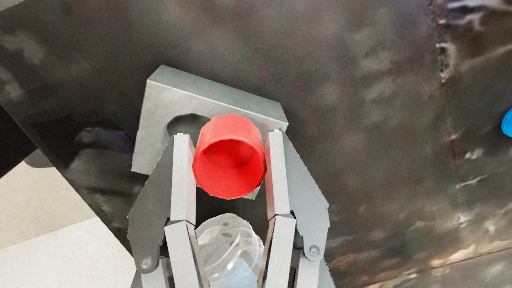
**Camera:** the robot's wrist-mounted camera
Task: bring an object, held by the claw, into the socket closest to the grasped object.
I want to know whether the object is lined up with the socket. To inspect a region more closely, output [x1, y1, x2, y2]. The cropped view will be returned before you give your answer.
[110, 58, 340, 288]
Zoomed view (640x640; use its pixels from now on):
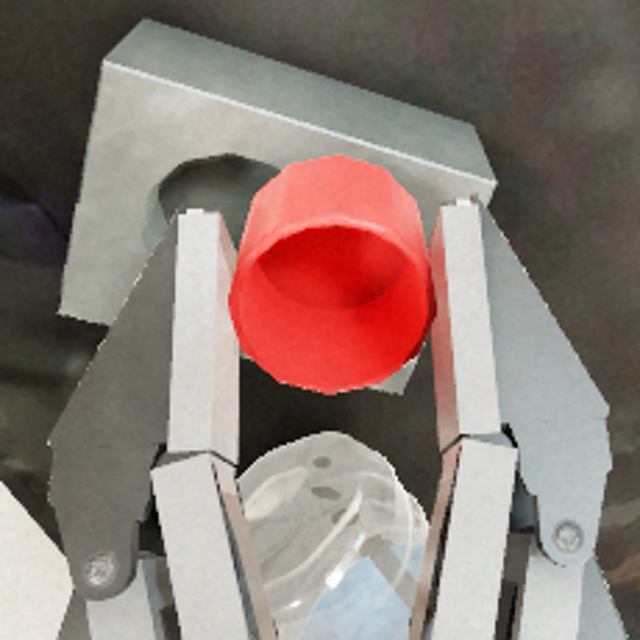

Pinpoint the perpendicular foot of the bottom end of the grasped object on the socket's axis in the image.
(226,252)

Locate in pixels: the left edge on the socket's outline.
(140,222)

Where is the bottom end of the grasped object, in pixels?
(334,236)

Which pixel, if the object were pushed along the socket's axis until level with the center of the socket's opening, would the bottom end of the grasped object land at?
(335,220)

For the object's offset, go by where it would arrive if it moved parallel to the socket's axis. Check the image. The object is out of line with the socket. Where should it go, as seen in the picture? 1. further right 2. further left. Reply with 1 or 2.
2

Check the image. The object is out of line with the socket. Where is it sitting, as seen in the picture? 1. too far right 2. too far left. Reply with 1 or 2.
1

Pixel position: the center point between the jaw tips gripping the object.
(332,235)

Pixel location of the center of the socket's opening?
(231,235)

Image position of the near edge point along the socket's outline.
(240,154)

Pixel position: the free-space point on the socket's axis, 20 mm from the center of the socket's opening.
(217,285)

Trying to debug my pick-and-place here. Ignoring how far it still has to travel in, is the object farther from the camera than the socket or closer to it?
Closer
